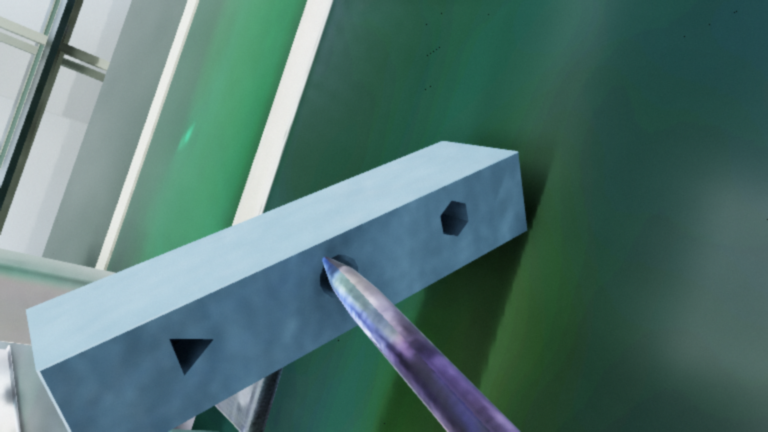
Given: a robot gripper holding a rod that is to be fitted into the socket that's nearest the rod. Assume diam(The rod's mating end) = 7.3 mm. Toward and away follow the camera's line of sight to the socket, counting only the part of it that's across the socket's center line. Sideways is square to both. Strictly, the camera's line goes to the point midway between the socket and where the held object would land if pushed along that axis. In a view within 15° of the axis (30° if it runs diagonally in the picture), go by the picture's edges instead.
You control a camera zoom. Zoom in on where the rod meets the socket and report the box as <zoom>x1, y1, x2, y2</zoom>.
<zoom>250, 170, 410, 330</zoom>
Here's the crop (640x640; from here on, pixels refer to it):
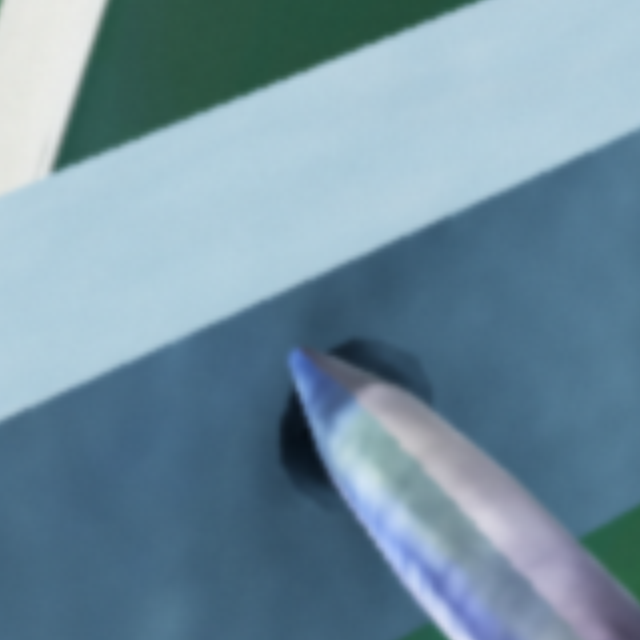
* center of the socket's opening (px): (358, 424)
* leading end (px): (302, 359)
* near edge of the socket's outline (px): (292, 388)
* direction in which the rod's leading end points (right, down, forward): [-0.45, -0.33, 0.83]
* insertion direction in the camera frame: [-0.57, -0.20, 0.80]
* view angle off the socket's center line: 35°
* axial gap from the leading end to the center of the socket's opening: 2.4 mm
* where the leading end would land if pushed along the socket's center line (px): (285, 349)

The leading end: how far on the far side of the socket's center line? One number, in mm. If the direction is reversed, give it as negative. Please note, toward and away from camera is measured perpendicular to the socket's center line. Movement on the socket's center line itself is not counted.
-8.3

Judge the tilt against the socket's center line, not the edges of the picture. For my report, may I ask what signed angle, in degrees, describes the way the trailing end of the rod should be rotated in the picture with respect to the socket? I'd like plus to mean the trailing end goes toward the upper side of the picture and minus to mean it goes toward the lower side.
+10°

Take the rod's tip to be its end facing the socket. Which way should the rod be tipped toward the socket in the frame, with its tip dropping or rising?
dropping

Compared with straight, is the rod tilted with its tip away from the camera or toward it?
It's tilted with its tip away from the camera.

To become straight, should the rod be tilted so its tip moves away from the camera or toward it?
It should be tilted so its tip moves toward the camera.
